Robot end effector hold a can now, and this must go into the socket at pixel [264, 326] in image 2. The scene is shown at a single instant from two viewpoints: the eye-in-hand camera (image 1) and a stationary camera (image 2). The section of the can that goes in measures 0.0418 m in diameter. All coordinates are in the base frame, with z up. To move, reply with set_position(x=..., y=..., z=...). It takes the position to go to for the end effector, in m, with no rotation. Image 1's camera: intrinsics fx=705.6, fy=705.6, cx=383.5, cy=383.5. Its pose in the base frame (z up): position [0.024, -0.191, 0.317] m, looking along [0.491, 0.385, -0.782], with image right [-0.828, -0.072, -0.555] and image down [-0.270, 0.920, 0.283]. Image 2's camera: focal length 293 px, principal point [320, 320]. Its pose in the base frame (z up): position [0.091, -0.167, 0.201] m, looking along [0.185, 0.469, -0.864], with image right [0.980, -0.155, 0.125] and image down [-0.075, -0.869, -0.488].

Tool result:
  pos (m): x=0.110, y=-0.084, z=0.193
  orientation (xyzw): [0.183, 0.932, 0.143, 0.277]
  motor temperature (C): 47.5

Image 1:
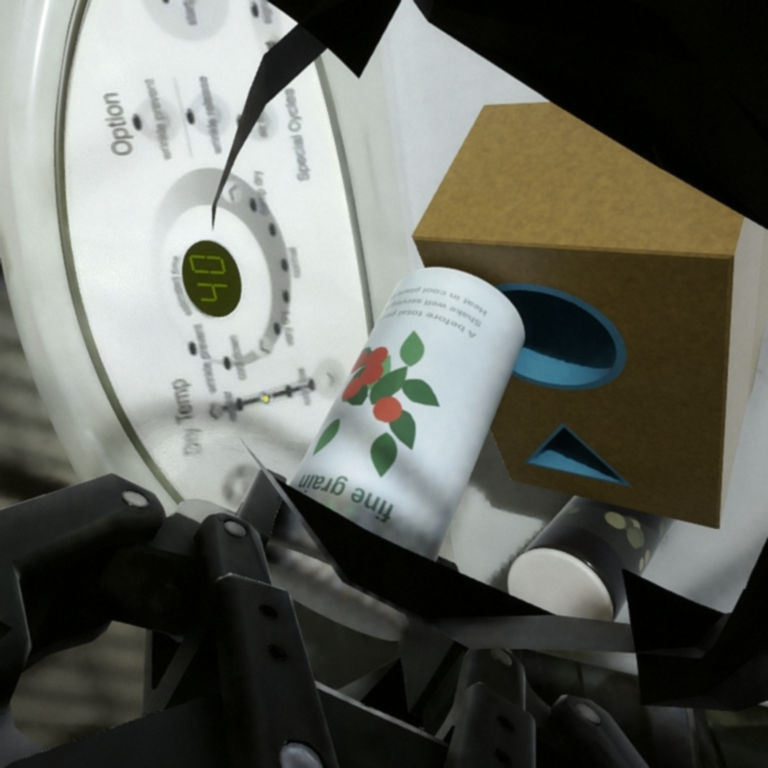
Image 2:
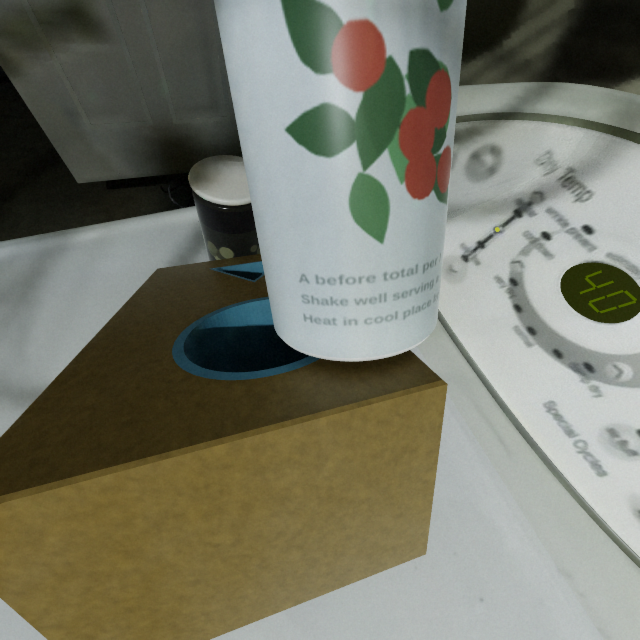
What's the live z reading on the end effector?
0.193

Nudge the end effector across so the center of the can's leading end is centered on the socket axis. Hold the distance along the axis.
set_position(x=0.087, y=-0.078, z=0.186)
